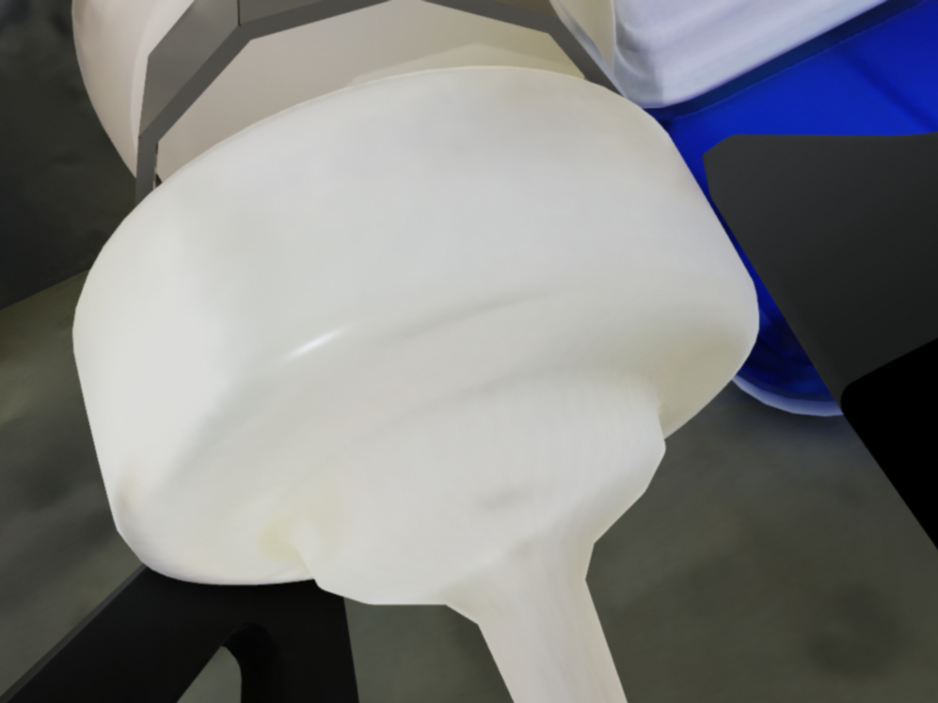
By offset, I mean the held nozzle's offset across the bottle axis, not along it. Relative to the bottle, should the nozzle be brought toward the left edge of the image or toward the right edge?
It should be brought toward the right edge.
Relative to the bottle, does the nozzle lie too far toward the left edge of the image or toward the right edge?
It lies too far toward the left edge.
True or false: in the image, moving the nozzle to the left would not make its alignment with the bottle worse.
False
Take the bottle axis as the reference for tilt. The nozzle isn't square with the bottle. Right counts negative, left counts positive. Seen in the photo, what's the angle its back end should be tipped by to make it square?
8°
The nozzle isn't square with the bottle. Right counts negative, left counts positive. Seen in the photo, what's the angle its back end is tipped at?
-8°
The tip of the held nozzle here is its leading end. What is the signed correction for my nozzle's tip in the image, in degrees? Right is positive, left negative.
8°
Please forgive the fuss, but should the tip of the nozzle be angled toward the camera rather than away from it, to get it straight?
No
